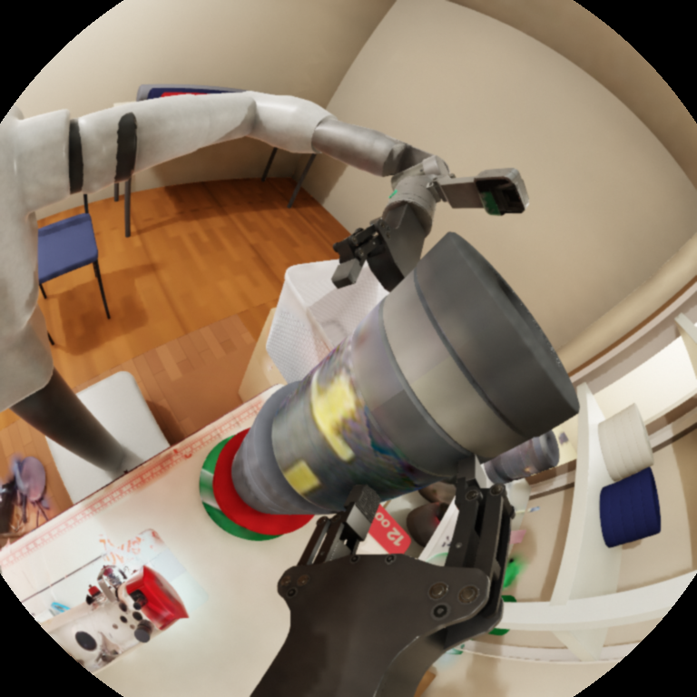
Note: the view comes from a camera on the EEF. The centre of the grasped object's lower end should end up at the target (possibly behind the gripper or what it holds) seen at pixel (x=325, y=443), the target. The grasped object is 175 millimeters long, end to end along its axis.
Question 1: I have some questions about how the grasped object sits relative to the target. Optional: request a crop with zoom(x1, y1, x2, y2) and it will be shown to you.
zoom(210, 190, 640, 620)
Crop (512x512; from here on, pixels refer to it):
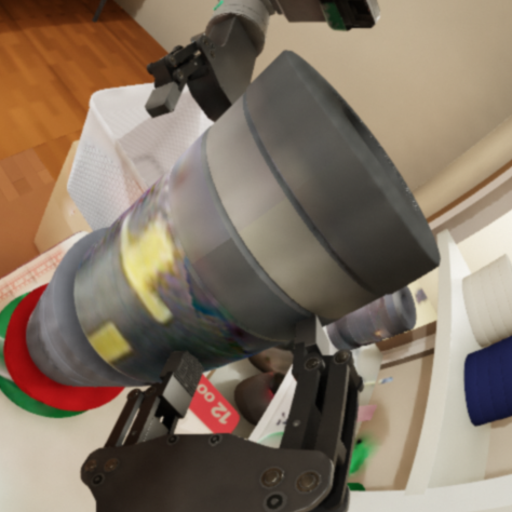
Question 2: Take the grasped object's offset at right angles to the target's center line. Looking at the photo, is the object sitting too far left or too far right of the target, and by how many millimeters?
Too far right, 2 mm
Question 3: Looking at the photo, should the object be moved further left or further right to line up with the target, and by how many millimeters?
Further left, 2 mm
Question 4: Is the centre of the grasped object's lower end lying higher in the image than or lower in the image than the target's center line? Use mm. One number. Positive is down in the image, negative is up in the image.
6
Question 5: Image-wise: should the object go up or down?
Up
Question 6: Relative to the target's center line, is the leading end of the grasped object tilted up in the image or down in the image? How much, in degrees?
down, 7°
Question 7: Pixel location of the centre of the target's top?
(137, 301)
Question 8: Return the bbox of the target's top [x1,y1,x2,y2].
[53, 225, 208, 386]
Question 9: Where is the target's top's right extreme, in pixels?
(208, 311)
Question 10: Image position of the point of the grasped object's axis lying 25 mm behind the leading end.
(169, 291)
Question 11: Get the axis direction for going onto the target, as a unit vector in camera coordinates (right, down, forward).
[-0.47, 0.52, 0.72]
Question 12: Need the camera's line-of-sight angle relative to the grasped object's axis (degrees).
40°
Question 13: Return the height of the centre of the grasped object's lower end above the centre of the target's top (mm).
15 mm
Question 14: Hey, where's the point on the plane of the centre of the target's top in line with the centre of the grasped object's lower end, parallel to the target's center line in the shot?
(139, 309)
